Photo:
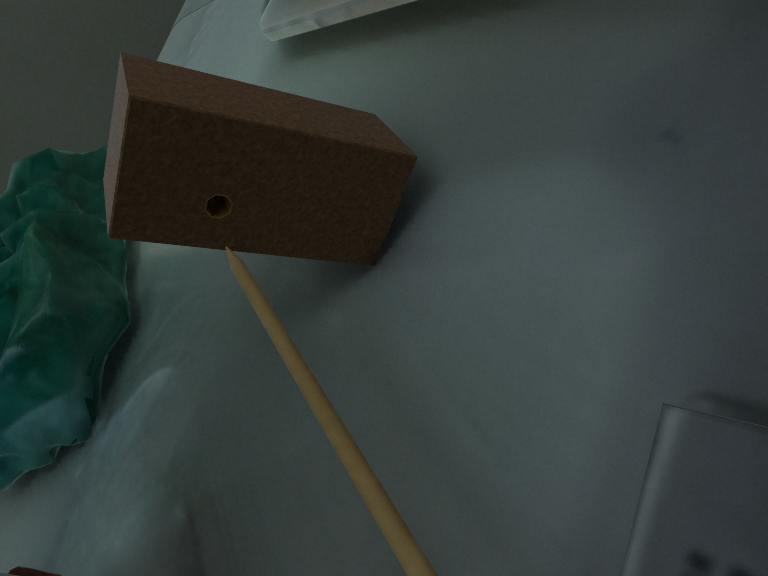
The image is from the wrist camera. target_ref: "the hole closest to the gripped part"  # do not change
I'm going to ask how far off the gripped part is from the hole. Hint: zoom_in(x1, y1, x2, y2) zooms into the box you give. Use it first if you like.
zoom_in(130, 110, 320, 300)
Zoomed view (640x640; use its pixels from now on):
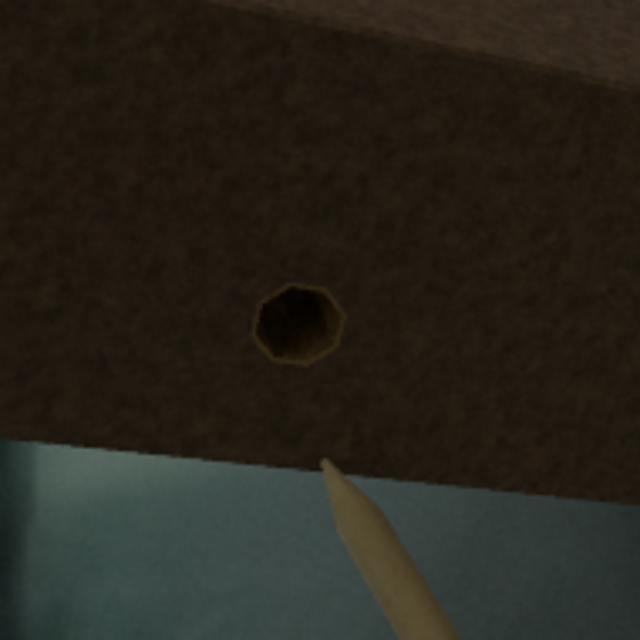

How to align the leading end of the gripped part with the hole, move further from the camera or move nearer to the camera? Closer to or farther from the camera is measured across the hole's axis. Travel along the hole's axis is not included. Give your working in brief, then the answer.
Leading end at (324, 461), hole at (298, 324)
Gap along the axis ≈ 30.6 mm
Pushed straight in, it lands at (269, 306)
Its miss has a component of 26.1 px nearer to the camera
Scale that way ≈ 8.79 px/mm
Offset = 26.1 / 8.79 = 3.0 mm
=> Further

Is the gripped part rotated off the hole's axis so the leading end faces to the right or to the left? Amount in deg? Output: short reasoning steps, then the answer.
Leading end at (324, 461)
20 mm back along its center line: (389, 570)
If it were straight, that would be at (368, 585)
The difference has a component of 24.8 px to the right
At about 12.25 px/mm, that's 24.8 / 12.25 = 2.0 mm
Its tail end leans asin(2.0 / 20) = 6° that way, so its leading end points to the left
=> 6 degrees left

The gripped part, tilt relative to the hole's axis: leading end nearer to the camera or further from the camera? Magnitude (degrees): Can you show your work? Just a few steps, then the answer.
Leading end at (324, 461)
20 mm back along its center line: (389, 570)
If it were straight, that would be at (368, 585)
The difference has a component of 6.7 px nearer to the camera
At about 9.71 px/mm, that's 6.7 / 9.71 = 0.7 mm
Its tail end leans asin(0.7 / 20) = 2° that way, so its leading end points further from the camera
=> 2 degrees further
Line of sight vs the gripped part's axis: 31 degrees
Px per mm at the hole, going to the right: 10.0
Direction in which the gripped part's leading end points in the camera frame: [-0.46, -0.50, 0.73]
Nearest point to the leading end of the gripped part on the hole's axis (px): (356, 480)
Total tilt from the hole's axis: 6 degrees
